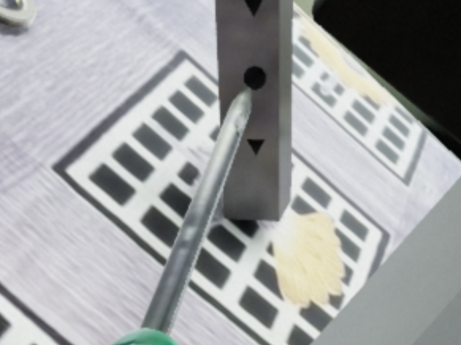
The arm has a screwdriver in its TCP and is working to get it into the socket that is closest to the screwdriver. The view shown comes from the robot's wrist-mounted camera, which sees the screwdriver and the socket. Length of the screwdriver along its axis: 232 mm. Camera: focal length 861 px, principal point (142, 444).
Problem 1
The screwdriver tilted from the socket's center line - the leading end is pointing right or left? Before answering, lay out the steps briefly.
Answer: Leading end at (247, 90)
50 mm back along its center line: (219, 154)
If it were straight, that would be at (201, 144)
The difference has a component of 18.5 px right
At about 3.52 px/mm, that's 18.5 / 3.52 = 5.3 mm
Its back end leans asin(5.3 / 50) = 6° that way, so its leading end points left
Final answer: left
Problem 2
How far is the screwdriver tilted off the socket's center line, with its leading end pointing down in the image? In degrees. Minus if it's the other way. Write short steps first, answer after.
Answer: Leading end at (247, 90)
50 mm back along its center line: (219, 154)
If it were straight, that would be at (201, 144)
The difference has a component of 8.2 px down in the image
At about 3.6 px/mm, that's 8.2 / 3.6 = 2.3 mm
Its back end leans asin(2.3 / 50) = 3° that way, so its leading end points up in the image
Final answer: -3
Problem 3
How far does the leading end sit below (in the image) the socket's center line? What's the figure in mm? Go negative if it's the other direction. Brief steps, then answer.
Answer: Leading end at (247, 90), socket at (254, 78)
Gap along the axis ≈ 4.3 mm
Pushed straight in, it lands at (250, 86)
Its miss has a component of 8.7 px down in the image
Scale that way ≈ 3.26 px/mm
Offset = 8.7 / 3.26 = 2.7 mm
Final answer: 2.7
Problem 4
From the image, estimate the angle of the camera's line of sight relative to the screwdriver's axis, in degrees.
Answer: 21°
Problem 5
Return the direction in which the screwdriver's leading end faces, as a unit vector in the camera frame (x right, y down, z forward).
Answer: [0.24, -0.65, 0.72]
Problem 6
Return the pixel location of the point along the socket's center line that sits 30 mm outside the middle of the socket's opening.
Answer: (229, 107)
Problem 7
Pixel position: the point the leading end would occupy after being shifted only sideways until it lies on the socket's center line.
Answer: (251, 82)
